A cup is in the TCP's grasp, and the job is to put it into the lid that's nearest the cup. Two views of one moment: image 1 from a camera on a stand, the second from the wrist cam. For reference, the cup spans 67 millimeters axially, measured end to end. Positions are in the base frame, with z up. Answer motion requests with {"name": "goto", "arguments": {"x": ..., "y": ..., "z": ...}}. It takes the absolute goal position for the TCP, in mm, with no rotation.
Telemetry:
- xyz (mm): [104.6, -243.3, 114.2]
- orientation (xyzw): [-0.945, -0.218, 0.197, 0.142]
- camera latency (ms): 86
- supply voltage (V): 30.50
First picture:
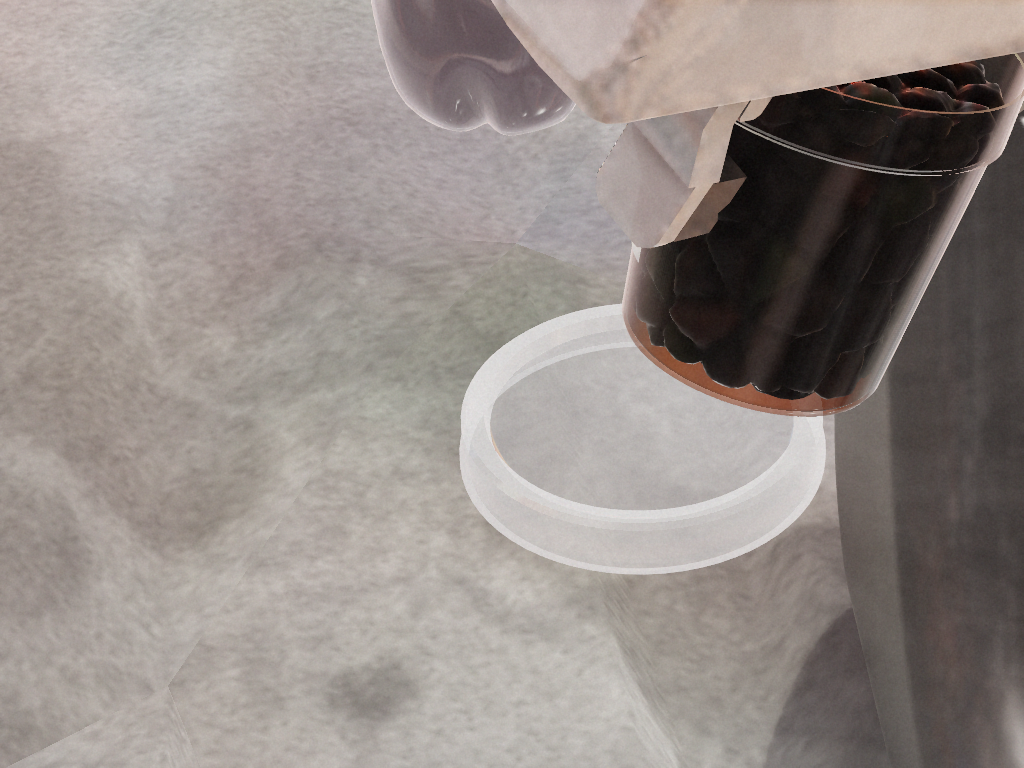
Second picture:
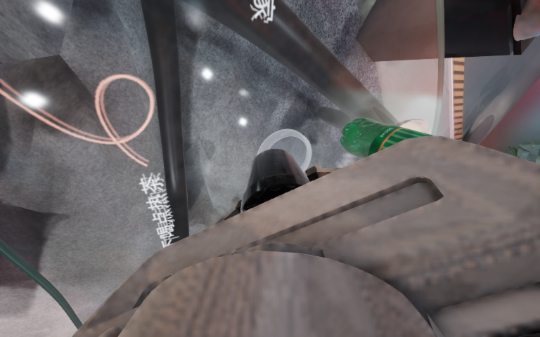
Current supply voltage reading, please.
30.50 V
